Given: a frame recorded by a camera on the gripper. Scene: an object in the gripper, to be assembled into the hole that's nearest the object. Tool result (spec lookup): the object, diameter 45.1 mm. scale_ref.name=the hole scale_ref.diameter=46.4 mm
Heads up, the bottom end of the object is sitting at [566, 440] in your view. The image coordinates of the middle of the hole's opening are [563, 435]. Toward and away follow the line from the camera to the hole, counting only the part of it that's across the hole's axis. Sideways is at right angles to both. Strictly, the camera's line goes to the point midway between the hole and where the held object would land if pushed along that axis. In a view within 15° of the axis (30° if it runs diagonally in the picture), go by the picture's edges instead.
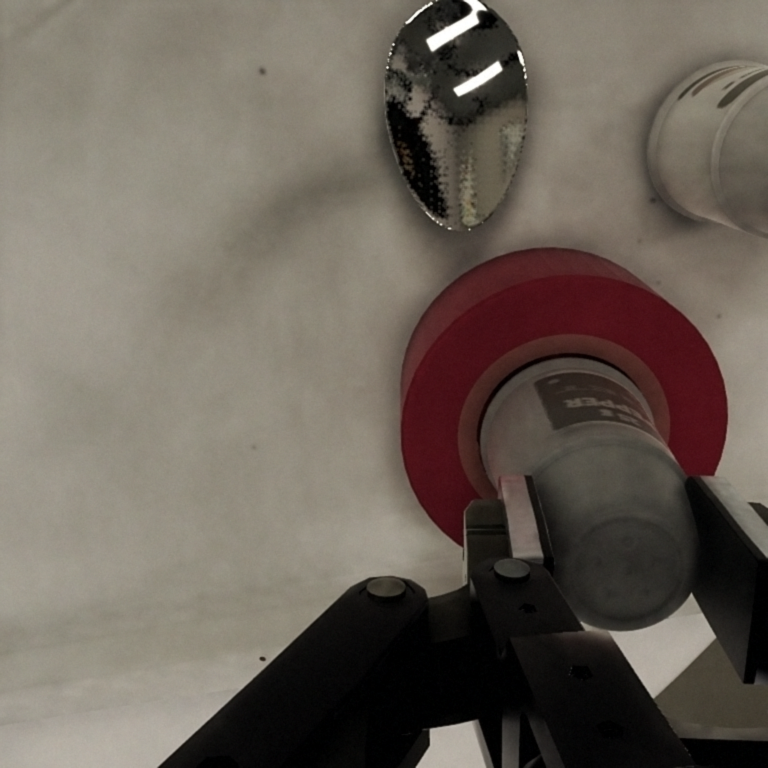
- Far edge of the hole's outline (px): [595, 504]
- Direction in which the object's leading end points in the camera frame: [0.07, -0.25, 0.97]
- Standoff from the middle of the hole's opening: 0.0034 m
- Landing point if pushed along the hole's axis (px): [563, 434]
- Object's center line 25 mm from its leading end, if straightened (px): [586, 483]

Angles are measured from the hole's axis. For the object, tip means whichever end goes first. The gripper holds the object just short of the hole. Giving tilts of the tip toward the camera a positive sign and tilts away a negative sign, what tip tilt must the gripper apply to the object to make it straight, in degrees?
+6°

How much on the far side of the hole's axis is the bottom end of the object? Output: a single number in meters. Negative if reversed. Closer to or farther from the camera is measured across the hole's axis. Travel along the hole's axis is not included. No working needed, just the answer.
-0.0001
